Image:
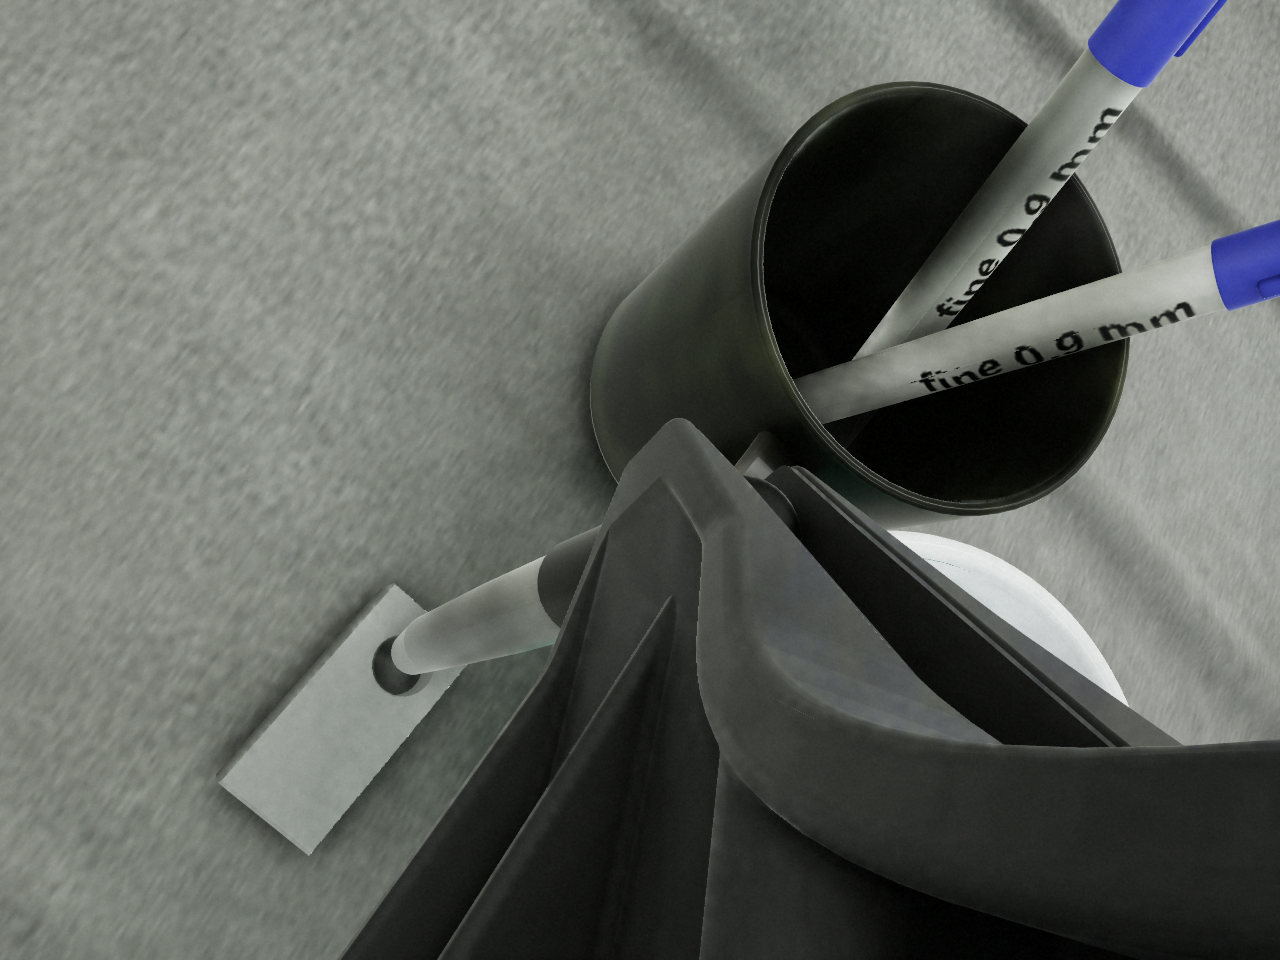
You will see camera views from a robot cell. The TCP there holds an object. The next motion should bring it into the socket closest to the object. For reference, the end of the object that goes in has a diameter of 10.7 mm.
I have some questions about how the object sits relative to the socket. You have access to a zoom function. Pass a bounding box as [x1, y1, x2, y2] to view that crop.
[320, 580, 470, 730]
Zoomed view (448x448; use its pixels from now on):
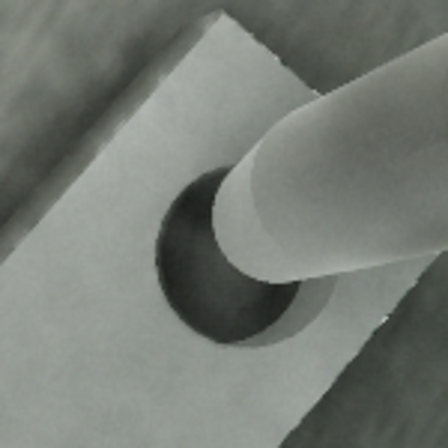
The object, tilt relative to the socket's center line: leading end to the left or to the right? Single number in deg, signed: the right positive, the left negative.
-2
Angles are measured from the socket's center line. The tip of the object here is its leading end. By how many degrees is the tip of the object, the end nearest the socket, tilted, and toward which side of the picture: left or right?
2° to the left
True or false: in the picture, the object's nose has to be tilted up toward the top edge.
True
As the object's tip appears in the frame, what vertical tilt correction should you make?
Tip tilted up
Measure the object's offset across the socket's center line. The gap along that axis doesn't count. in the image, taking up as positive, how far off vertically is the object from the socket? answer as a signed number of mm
+2 mm
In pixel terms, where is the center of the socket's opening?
(248, 255)
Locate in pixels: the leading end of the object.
(271, 220)
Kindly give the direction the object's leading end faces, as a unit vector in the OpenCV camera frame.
[-0.40, 0.25, 0.88]
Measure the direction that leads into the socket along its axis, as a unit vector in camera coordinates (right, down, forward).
[-0.36, 0.15, 0.92]
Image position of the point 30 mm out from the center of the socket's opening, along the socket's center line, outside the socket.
(327, 253)
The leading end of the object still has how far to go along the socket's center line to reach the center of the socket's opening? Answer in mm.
Unclear when looking along the axis: about 0 to 16 mm. A look from the side would settle it.
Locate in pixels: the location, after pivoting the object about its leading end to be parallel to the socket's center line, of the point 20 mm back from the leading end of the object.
(324, 216)
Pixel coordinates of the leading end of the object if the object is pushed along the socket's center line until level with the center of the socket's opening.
(265, 220)
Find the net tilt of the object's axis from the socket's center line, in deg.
7°
